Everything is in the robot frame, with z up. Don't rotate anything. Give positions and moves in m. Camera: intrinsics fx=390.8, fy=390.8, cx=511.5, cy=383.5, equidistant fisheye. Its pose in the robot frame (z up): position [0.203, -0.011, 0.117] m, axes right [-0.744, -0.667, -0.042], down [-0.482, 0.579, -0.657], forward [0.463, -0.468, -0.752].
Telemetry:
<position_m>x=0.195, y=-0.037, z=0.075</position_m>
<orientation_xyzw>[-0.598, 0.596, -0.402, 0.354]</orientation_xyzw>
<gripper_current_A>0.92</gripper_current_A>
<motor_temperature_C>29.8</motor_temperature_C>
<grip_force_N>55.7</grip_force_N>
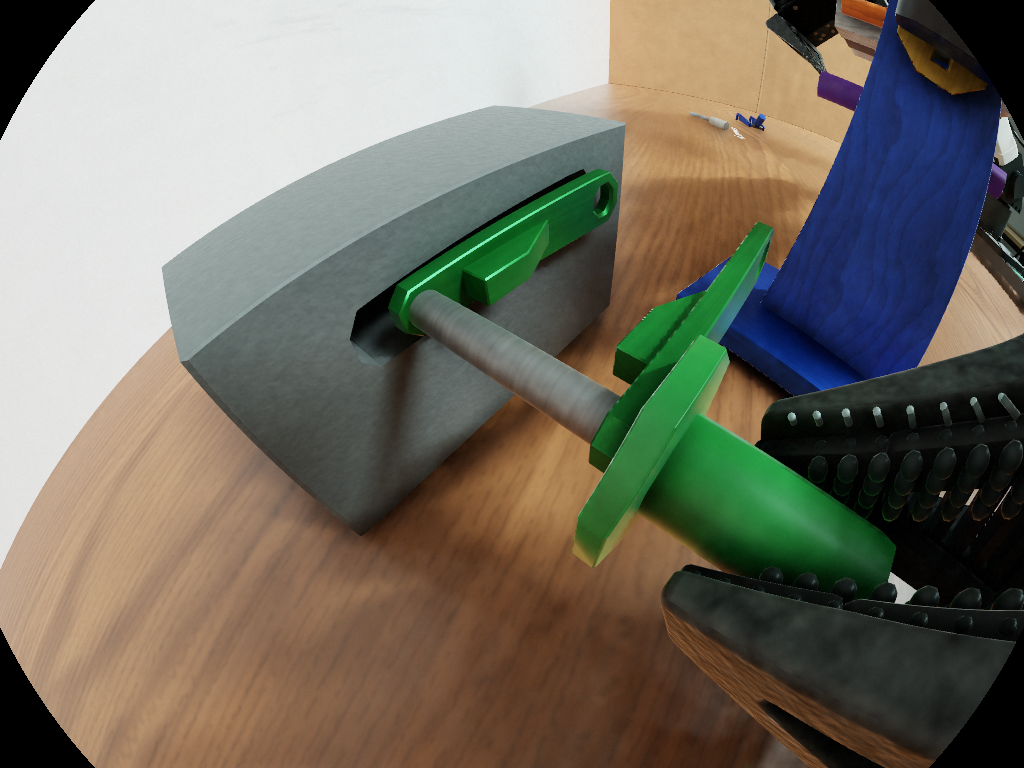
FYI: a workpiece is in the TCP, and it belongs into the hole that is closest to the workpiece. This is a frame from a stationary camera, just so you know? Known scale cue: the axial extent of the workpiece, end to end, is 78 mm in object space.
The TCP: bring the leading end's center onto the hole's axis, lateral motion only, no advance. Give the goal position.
x=0.195, y=-0.031, z=0.073
